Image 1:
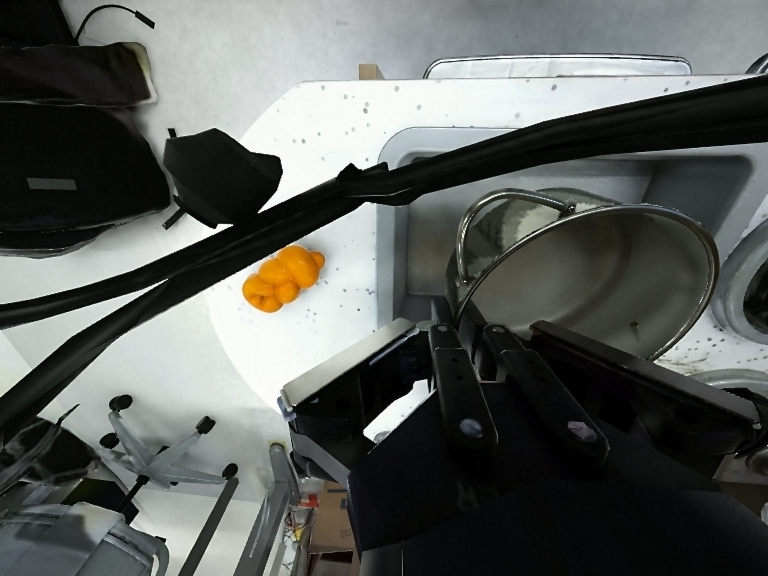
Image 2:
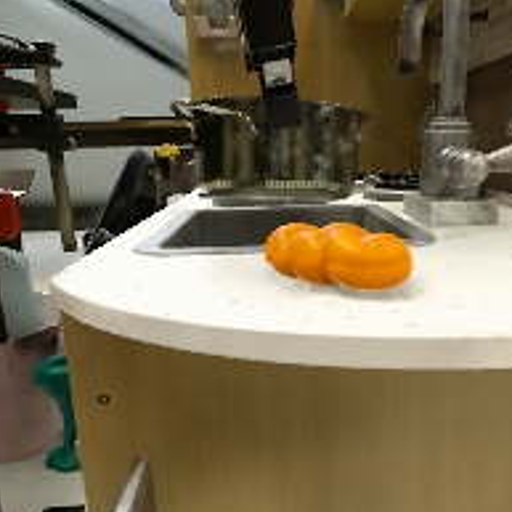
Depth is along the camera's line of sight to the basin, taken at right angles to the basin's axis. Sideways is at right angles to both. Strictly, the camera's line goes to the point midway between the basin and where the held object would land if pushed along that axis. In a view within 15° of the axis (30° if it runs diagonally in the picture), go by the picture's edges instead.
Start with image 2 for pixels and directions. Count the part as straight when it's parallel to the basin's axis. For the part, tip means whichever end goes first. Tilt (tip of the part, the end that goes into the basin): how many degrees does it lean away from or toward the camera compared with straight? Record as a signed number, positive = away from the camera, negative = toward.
-6°
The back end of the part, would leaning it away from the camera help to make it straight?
No
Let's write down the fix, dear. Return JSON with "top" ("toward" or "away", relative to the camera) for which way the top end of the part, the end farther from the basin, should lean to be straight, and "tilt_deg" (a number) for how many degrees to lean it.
{"top": "toward", "tilt_deg": 6}
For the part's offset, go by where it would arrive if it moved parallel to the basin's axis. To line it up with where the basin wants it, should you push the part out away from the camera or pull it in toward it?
Push out
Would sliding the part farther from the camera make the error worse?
No
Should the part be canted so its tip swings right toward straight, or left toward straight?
Right
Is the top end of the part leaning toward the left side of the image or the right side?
Right side
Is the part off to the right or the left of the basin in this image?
The left
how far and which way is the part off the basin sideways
6.3 mm left
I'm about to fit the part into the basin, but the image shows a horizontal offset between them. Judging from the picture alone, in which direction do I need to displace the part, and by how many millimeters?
Right, 6.3 mm.
